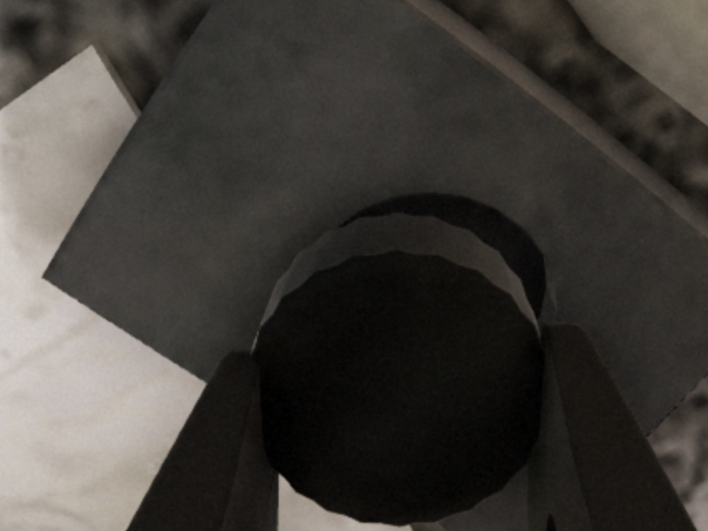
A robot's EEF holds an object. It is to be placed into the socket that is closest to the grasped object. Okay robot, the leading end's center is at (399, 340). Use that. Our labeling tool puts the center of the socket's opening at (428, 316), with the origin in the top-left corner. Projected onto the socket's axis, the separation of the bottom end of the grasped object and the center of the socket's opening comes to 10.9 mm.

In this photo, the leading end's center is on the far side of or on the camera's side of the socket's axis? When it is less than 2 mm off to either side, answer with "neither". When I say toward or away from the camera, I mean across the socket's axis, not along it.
camera's side

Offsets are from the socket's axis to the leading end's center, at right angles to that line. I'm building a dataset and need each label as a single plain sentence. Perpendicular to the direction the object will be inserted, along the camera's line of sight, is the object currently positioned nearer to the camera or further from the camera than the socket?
It is positioned nearer to the camera.

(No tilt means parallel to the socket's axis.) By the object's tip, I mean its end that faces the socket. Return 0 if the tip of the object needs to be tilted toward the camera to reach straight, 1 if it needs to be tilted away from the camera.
0

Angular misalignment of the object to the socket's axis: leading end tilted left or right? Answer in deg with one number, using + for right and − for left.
0

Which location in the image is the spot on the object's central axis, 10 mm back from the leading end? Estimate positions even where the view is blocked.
(399, 387)

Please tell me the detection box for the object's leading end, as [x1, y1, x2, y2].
[263, 209, 534, 458]

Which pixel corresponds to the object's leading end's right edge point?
(534, 334)

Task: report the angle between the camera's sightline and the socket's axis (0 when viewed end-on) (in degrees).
26°

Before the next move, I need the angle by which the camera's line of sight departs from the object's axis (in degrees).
23°

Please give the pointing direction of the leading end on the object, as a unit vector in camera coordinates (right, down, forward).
[0.02, -0.39, 0.92]

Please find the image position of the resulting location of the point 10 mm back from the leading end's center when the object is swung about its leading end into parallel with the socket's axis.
(400, 394)

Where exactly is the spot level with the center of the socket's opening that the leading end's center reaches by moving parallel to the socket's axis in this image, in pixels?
(398, 293)

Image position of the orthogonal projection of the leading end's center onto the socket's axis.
(432, 365)

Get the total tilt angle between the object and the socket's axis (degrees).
4°
